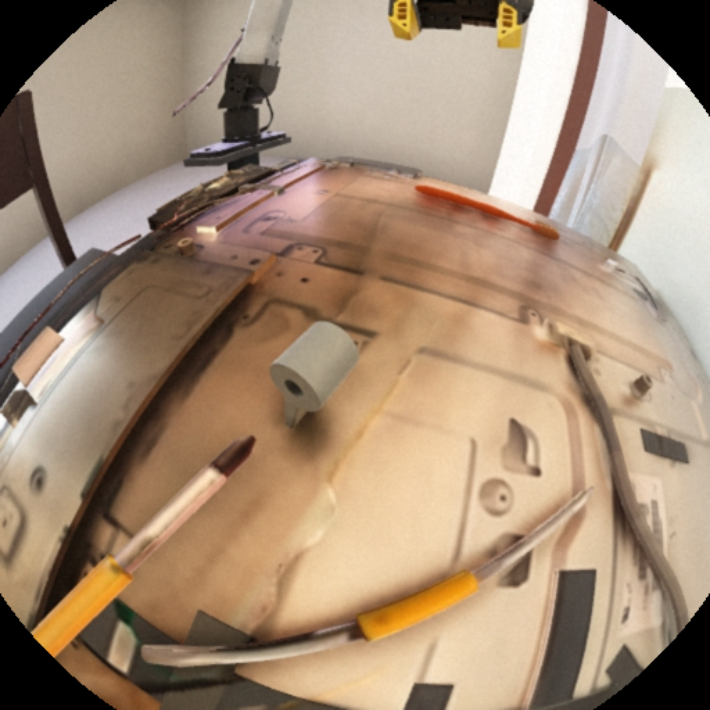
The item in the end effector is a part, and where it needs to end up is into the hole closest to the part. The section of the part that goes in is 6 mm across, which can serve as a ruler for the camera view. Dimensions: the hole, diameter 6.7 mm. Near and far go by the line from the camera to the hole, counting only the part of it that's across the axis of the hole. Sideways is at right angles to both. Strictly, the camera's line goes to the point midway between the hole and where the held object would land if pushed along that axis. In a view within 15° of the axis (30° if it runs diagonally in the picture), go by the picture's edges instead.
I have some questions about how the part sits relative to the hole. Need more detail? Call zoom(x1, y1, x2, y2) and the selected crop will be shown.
zoom(130, 330, 350, 550)
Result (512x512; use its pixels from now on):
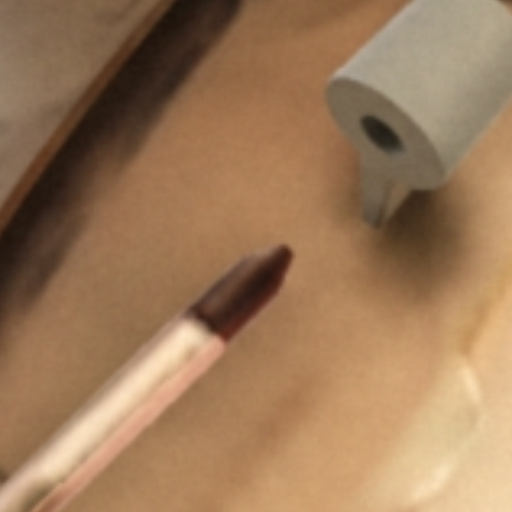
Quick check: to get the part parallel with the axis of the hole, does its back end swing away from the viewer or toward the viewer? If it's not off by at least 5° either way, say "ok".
away
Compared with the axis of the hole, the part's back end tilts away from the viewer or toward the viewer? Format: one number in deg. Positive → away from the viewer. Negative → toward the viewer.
-9
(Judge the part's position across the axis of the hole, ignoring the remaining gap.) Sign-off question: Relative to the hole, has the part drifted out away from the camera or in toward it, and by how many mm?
Out away from the camera, 2.4 mm
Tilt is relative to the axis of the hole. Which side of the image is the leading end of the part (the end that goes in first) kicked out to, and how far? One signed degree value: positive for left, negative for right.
-4°
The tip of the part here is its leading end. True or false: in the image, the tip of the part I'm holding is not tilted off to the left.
True
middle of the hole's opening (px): x=382, y=136
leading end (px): x=287, y=250
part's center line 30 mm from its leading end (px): x=94, y=435
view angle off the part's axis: 70°
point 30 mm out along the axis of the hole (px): x=209, y=327
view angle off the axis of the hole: 66°
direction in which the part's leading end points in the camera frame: [0.49, -0.49, 0.72]
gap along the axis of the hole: 17.4 mm
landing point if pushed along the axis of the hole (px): x=381, y=146
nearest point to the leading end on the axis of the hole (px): x=285, y=242
